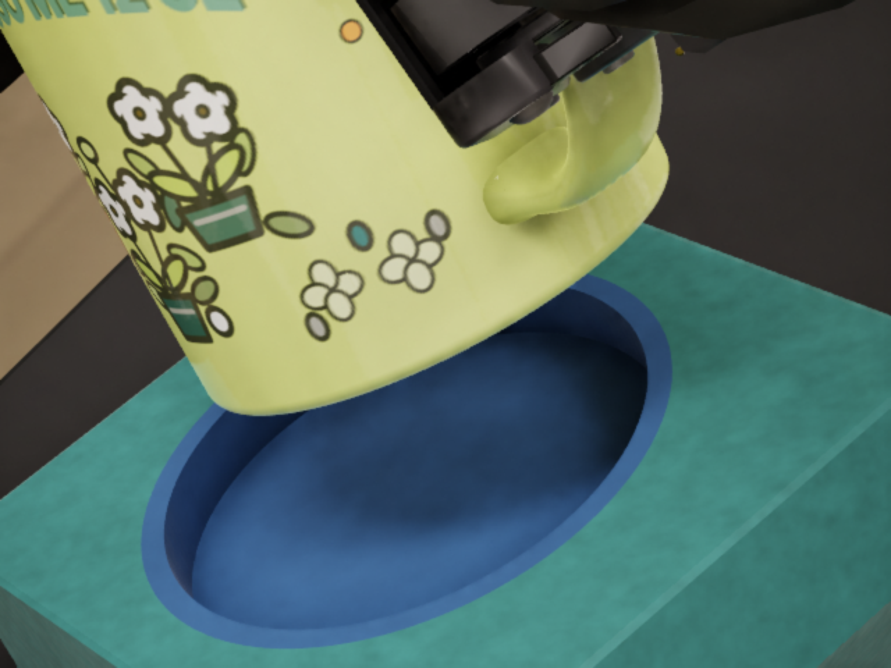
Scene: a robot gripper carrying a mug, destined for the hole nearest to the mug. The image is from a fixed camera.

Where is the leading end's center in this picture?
(441, 281)
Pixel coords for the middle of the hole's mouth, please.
(401, 446)
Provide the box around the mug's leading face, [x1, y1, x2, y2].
[215, 152, 672, 421]
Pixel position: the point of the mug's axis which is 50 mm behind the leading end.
(299, 14)
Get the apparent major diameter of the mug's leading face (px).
510 px
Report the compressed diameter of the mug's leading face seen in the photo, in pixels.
140 px
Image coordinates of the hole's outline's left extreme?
(167, 561)
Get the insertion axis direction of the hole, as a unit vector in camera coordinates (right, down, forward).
[0.37, 0.77, 0.53]
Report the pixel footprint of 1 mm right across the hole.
6.0
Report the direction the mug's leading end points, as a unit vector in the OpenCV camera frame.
[0.45, 0.85, 0.29]
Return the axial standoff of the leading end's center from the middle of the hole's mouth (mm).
23.8 mm
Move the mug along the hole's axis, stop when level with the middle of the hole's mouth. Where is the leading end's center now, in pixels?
(493, 391)
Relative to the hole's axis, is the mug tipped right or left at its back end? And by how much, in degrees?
Left, 2 degrees
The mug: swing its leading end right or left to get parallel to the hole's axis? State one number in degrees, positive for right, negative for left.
-2
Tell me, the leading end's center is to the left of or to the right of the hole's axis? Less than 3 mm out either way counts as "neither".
Right
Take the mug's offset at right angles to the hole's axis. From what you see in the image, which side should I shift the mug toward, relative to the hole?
The left
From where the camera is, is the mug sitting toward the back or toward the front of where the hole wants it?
back
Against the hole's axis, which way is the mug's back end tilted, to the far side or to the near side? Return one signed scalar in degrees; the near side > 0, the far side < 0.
-15
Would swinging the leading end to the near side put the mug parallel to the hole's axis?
No
